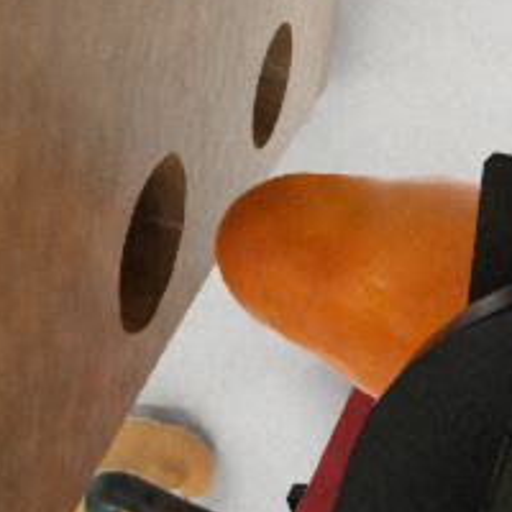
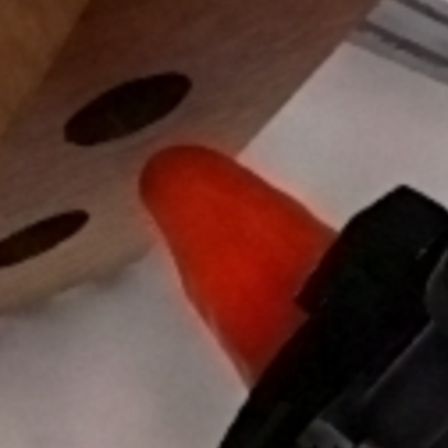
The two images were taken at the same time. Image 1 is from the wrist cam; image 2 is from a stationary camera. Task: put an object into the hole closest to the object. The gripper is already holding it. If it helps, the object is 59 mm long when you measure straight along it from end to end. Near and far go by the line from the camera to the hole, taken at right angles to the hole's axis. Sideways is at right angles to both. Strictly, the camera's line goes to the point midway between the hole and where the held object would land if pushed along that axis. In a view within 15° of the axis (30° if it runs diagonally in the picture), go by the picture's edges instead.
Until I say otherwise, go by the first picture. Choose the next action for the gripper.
Tilt the object's back end 5° toward the top of the picture and 9° to the far side, pivoting on its leading end. Shift the object 3.2 mm toward the bottom of the picture and 1.8 mm to the near side. Then slide it straight in.
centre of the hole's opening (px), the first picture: [153, 244]
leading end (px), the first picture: [222, 228]
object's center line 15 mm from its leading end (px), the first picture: [353, 272]
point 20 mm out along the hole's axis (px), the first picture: [339, 288]
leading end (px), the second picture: [159, 155]
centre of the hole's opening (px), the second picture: [130, 109]
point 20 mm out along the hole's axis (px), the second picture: [217, 225]
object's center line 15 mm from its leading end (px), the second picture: [230, 230]
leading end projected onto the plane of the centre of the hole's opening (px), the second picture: [131, 118]
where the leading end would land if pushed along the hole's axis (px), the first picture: [165, 215]
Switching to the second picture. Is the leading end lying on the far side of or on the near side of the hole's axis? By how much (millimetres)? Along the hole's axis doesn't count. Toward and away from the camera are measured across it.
far side, 3.6 mm
